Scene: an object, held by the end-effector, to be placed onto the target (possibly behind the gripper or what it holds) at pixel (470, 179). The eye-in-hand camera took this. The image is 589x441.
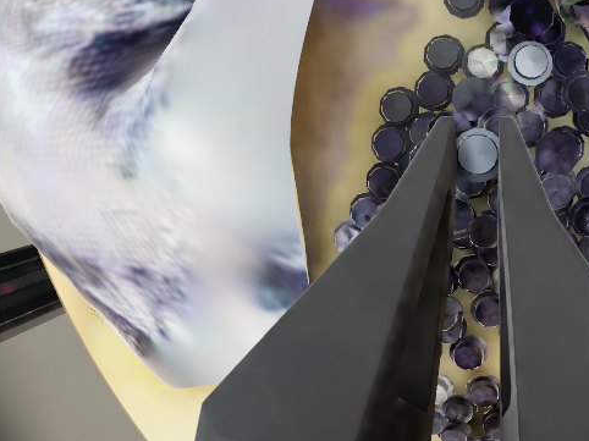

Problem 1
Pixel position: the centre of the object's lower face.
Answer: [478, 155]

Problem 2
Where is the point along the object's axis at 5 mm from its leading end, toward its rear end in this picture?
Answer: [477, 154]

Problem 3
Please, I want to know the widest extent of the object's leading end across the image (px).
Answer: 54

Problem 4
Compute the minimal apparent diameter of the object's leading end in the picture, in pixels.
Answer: 53

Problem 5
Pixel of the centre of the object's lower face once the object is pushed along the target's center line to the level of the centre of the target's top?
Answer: [480, 150]

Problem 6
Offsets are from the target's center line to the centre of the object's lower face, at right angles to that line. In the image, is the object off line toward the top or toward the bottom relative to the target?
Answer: Toward the top

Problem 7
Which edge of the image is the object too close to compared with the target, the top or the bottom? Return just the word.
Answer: top

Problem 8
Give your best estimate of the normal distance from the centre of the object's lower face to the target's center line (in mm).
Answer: 9.4
